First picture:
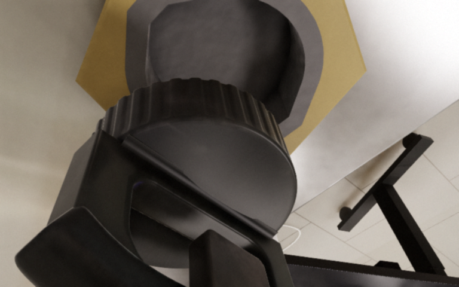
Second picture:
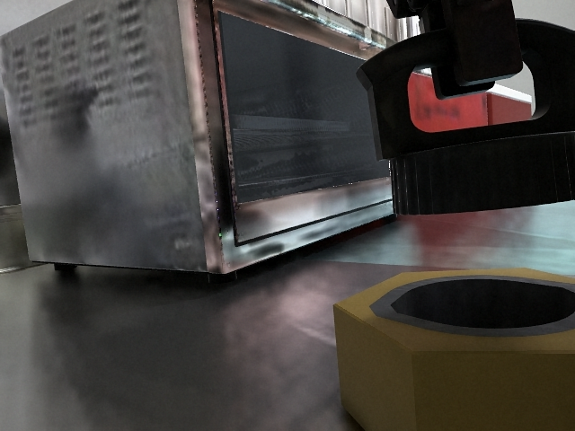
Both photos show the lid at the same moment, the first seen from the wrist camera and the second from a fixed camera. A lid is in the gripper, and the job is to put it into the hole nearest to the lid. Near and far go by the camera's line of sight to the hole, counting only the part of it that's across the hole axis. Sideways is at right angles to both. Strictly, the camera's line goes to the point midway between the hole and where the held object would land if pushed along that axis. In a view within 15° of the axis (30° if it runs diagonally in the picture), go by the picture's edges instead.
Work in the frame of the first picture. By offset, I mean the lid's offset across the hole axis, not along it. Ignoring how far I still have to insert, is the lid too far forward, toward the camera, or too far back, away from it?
It's too far back.
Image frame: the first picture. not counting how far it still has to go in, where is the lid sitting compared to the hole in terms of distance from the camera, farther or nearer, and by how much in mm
farther, 8 mm
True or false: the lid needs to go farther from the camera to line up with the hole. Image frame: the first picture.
False
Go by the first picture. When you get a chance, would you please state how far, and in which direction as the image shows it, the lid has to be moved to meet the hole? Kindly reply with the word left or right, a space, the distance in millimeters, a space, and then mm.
right 19 mm
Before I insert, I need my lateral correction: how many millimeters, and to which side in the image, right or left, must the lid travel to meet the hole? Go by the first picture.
19 mm, right
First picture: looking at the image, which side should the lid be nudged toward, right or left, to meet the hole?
right
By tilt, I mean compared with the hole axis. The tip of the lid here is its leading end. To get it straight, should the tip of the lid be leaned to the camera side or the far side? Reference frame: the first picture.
Lean it 3° to the camera side.
